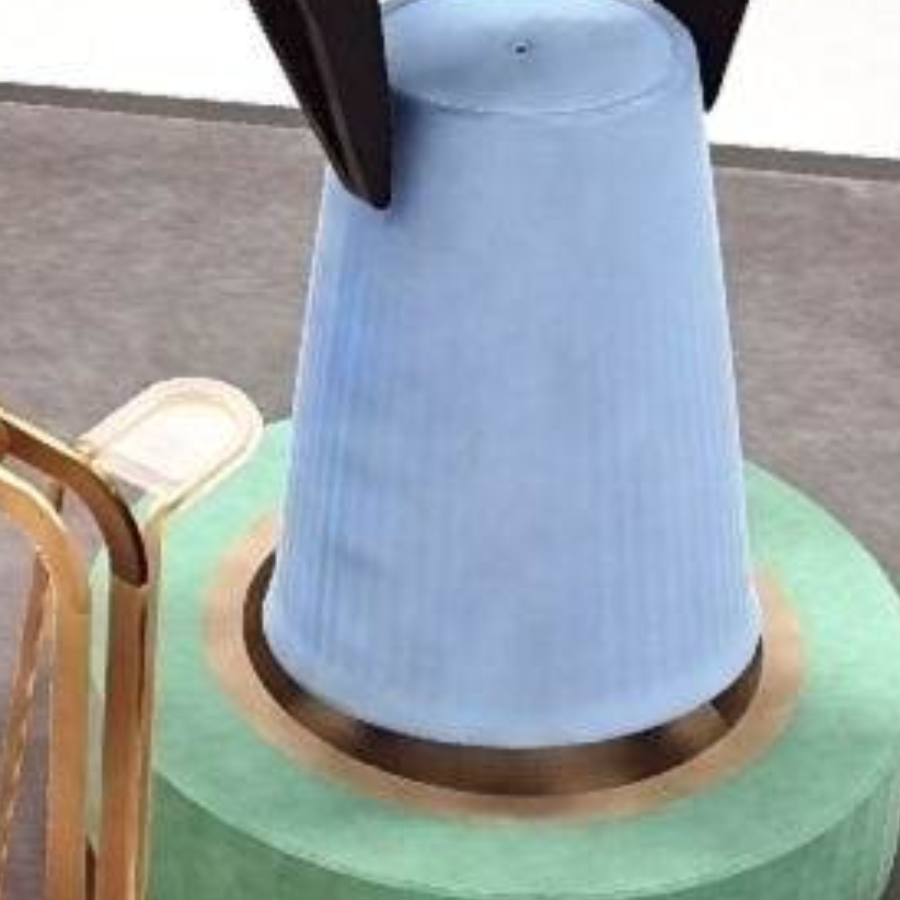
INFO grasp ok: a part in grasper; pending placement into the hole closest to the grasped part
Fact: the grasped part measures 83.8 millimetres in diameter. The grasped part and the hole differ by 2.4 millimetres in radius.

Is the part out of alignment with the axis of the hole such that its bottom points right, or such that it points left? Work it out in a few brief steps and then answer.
Bottom at x=512, y=620
50 mm back along its center line: x=516, y=357
If it were straight, that would be at x=537, y=376
The difference has a component of 22.8 px left
At about 6.09 px/mm, that's 22.8 / 6.09 = 3.7 mm
Its top leans asin(3.7 / 50) = 4° that way, so its bottom points right
Answer: right
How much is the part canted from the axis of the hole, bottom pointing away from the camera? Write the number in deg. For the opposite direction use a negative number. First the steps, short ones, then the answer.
Bottom at x=512, y=620
50 mm back along its center line: x=516, y=357
If it were straight, that would be at x=537, y=376
The difference has a component of 18.7 px farther from the camera
At about 3.44 px/mm, that's 18.7 / 3.44 = 5.4 mm
Its top leans asin(5.4 / 50) = 6° that way, so its bottom points closer to the camera
Answer: -6
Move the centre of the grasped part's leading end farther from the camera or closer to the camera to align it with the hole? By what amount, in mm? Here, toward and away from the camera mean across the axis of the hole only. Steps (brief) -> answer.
Bottom at x=512, y=620, hole at x=503, y=633
Gap along the axis ≈ 5.9 mm
Pushed straight in, it lands at x=509, y=648
Its miss has a component of 13.7 px closer to the camera
Scale that way ≈ 3.54 px/mm
Offset = 13.7 / 3.54 = 3.9 mm
Answer: farther, 3.9 mm
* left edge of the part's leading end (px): x=263, y=611
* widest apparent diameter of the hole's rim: 523 px
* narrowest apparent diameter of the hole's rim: 312 px
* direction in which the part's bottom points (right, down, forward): [-0.02, 0.87, 0.50]
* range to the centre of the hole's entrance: 109.6 cm
